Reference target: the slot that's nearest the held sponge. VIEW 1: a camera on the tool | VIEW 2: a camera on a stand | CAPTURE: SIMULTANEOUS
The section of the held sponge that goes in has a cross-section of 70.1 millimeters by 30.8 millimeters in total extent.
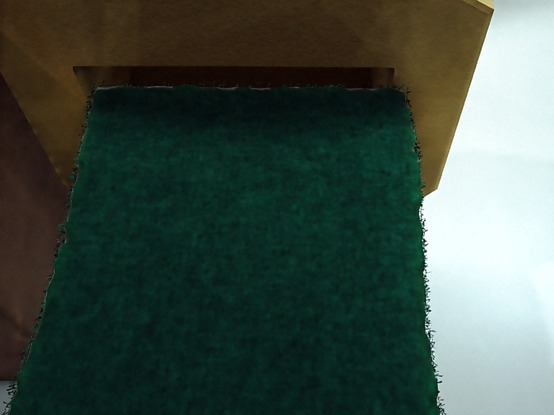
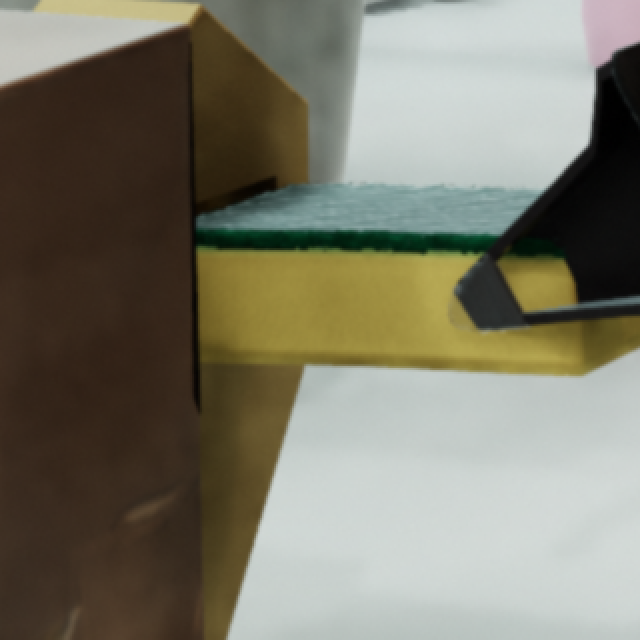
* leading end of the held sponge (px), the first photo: [252, 127]
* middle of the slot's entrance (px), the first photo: [237, 114]
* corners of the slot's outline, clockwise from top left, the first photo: [71, 65], [394, 66], [379, 157], [109, 154]
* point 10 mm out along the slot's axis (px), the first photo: [233, 147]
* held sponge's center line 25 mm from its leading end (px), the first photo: [246, 212]
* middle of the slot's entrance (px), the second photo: [205, 268]
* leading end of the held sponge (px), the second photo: [227, 267]
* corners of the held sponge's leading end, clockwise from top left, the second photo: [152, 226], [291, 179], [298, 305], [160, 360]
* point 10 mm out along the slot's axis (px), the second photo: [243, 272]
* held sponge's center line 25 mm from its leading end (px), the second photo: [325, 269]
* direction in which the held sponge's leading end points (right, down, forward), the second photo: [-0.89, 0.00, 0.46]
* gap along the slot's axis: 4 mm
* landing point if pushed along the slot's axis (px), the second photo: [213, 265]
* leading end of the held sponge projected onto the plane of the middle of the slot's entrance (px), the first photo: [253, 115]

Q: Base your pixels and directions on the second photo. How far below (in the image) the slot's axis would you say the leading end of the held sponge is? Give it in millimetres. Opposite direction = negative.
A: -1

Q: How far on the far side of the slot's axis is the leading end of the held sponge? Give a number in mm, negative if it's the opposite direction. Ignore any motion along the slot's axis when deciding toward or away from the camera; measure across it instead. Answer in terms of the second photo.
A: 4

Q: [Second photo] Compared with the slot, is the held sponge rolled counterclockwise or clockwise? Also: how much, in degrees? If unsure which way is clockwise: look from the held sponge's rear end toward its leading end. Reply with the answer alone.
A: 0.8° clockwise

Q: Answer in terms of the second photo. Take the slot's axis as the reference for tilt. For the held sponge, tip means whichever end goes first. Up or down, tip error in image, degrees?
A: Down 3.8°

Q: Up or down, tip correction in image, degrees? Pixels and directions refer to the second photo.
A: Up 3.8°

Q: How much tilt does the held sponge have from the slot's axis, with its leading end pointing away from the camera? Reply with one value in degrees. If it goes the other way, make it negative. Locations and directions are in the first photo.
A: 3.8

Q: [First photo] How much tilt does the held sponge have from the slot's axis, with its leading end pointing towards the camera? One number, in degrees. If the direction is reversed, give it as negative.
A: -3.8
